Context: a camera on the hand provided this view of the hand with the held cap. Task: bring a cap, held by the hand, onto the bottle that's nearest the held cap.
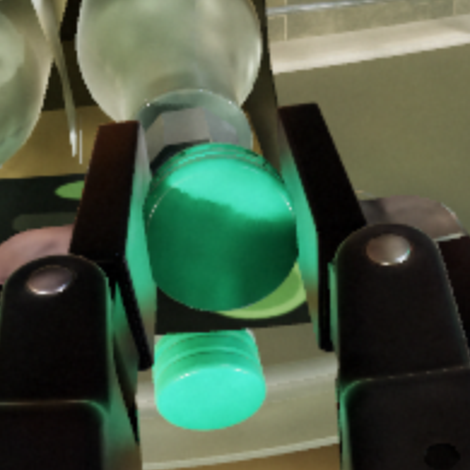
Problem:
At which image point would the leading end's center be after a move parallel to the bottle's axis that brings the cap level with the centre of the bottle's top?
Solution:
(212, 193)

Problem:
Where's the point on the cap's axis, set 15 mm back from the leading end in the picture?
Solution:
(220, 239)

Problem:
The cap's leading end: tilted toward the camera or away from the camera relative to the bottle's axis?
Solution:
Away

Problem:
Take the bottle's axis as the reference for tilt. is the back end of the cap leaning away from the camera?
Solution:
no

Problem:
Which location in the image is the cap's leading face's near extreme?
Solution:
(203, 142)

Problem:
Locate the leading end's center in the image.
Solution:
(216, 212)

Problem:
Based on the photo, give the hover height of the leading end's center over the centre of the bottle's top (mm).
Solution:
6.0 mm

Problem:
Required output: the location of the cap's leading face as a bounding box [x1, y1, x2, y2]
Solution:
[142, 141, 289, 280]

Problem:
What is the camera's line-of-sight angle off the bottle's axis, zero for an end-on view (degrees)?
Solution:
35°

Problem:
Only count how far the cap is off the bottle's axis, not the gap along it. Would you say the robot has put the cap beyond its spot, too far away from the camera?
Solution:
Yes

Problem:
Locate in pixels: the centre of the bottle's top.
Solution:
(195, 186)

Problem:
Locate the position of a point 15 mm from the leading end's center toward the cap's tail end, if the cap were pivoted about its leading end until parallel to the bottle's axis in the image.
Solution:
(228, 268)

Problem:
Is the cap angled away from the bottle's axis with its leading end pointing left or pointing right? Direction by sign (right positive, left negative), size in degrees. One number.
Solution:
2
